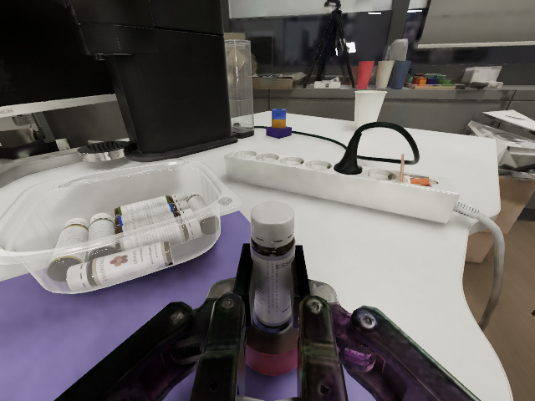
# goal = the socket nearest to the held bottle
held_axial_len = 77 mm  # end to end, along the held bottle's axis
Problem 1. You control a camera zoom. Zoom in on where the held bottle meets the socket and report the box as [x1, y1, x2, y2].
[170, 200, 360, 390]
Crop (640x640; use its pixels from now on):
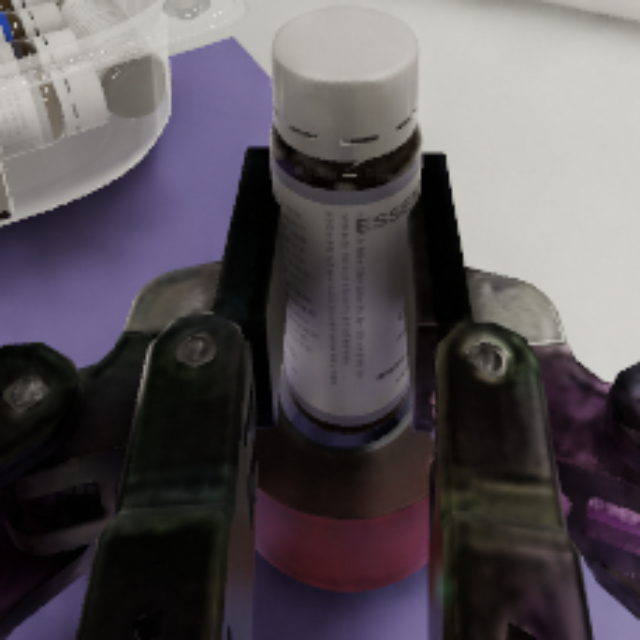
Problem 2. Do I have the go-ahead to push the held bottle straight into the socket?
Not yet. Shift the held bottle 2 mm further from the camera. Then slide it straight in.
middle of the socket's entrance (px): (347, 378)
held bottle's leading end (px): (348, 379)
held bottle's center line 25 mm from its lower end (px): (347, 289)
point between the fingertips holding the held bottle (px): (347, 195)
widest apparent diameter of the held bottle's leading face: 121 px
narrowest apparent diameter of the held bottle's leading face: 111 px
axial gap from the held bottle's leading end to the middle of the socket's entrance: 2 mm
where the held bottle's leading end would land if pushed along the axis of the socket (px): (348, 386)
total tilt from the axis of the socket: 1°
